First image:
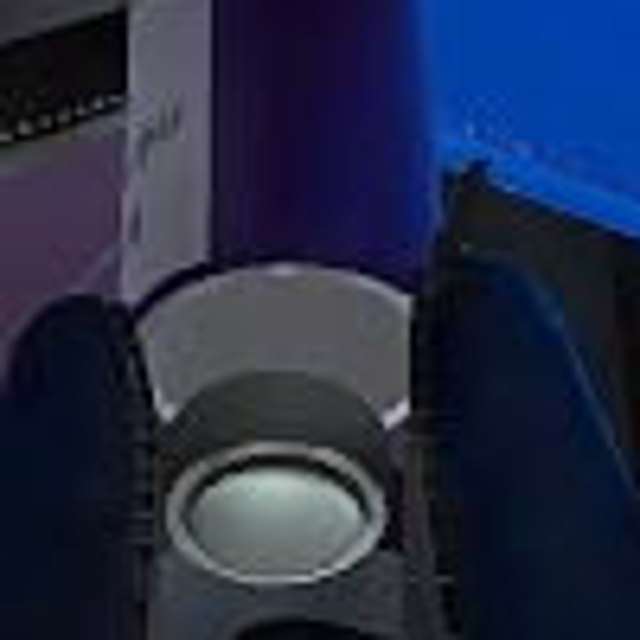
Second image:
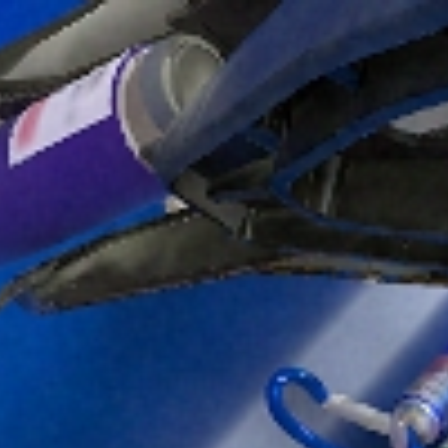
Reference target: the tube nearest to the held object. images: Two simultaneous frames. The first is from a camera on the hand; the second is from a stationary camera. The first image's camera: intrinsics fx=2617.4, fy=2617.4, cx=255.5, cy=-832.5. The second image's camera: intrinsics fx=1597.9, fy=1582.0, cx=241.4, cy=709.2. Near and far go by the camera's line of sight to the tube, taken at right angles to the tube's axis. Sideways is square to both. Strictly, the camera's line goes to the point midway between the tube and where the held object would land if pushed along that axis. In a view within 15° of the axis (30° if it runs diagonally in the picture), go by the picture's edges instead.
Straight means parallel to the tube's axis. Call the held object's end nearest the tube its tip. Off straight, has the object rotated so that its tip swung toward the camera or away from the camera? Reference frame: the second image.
Toward the camera
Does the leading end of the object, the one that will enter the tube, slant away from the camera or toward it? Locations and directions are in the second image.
toward
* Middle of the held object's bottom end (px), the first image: (274, 441)
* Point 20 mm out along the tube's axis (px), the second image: (322, 37)
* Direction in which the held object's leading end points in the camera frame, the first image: [-0.01, -0.47, 0.88]
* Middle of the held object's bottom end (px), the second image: (174, 93)
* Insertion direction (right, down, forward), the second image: [-0.63, 0.02, 0.78]
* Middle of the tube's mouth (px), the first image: (286, 357)
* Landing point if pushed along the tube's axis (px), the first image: (274, 382)
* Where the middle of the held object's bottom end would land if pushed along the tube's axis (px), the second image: (158, 101)
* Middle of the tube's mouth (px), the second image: (172, 116)
